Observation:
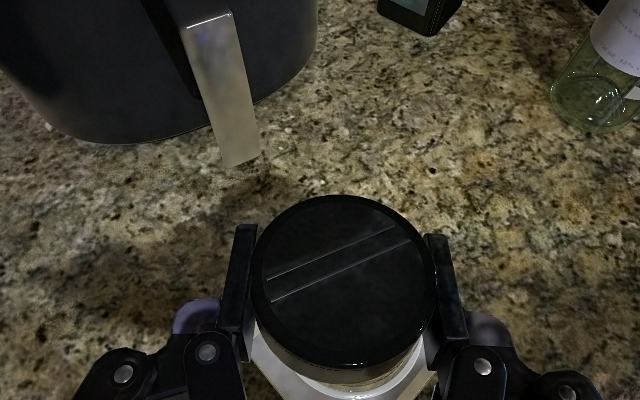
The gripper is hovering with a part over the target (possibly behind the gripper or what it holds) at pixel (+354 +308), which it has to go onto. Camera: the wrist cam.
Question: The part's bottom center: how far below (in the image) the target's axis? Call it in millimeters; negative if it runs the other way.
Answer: -1.2
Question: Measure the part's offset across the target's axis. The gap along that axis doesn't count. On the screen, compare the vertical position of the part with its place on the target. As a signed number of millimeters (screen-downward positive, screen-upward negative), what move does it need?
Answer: +1.2 mm
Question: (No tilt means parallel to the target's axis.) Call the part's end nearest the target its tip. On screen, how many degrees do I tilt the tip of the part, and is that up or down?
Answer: 7°, up
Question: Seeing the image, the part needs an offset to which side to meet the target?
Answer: The right
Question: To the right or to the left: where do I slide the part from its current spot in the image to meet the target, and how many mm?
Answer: To the right, 6.0 mm
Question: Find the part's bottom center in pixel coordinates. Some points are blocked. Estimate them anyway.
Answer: (338, 295)
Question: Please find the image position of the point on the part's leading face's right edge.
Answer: (422, 296)
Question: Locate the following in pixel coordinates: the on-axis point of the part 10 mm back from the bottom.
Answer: (341, 282)
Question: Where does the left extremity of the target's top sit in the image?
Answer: (283, 308)
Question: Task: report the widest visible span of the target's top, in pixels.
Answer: 143
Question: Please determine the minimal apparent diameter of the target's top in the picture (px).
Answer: 136
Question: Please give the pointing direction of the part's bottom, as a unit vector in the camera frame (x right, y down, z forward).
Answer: [-0.03, 0.58, 0.81]
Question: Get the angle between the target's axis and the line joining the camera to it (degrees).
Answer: 15
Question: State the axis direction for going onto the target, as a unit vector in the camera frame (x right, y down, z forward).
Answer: [-0.02, 0.47, 0.88]
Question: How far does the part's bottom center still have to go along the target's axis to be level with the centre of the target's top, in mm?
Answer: Can't tell exactly from nearly end-on: roughly 1 to 17 mm. A look from the side would help.
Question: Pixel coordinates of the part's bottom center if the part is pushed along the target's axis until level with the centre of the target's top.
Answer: (336, 305)
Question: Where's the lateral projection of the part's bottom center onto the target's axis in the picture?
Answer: (357, 299)
